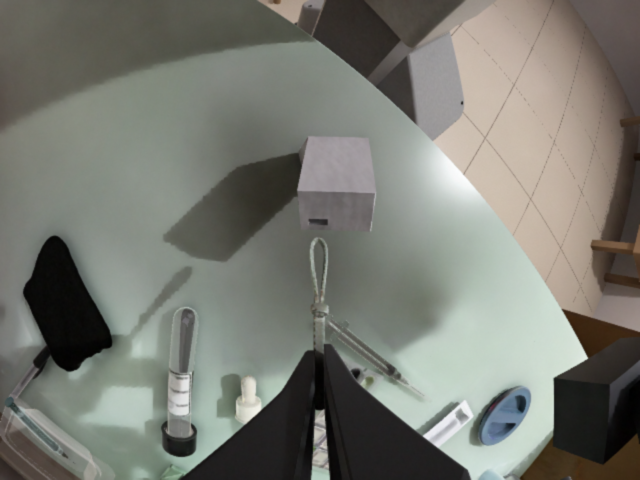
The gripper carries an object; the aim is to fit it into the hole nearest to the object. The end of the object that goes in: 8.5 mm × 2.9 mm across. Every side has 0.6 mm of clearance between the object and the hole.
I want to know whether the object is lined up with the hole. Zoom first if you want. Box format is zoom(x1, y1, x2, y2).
zoom(250, 190, 360, 300)
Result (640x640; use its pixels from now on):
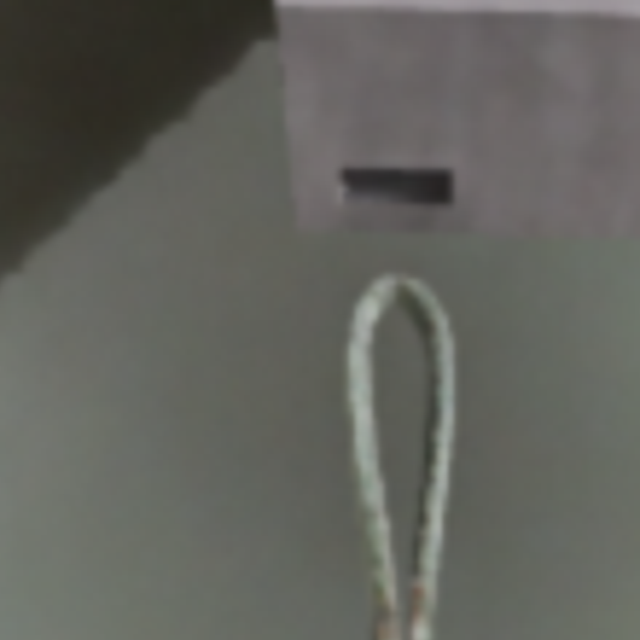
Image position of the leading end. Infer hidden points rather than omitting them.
(398, 289)
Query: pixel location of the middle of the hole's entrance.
(396, 186)
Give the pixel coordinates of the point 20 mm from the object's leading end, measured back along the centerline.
(399, 473)
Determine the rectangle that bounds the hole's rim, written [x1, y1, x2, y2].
[340, 167, 452, 205]
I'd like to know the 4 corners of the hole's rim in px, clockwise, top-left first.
(340, 167), (452, 170), (452, 205), (342, 202)
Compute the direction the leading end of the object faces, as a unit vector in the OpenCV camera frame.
[-0.01, -0.72, 0.69]
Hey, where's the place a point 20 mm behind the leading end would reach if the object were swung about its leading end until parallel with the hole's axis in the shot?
(381, 473)
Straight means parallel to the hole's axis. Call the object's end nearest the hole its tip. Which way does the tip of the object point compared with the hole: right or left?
Left
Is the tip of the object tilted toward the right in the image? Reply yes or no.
no
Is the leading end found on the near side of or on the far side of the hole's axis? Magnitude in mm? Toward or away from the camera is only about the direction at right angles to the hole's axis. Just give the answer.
5.1 mm to the far side
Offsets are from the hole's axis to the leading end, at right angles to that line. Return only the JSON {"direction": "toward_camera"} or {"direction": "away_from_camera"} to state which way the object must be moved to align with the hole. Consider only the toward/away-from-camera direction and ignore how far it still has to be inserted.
{"direction": "toward_camera"}
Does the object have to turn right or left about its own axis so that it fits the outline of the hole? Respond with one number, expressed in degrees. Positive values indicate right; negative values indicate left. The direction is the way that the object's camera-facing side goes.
-12
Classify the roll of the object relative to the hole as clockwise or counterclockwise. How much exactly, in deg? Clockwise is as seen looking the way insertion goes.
12 degrees clockwise
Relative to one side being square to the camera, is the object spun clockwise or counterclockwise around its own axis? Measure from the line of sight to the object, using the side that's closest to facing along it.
clockwise
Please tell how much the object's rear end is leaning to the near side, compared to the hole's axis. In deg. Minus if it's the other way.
0
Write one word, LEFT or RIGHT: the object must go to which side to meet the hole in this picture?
LEFT
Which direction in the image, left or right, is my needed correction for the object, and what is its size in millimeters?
Left, 0.9 mm
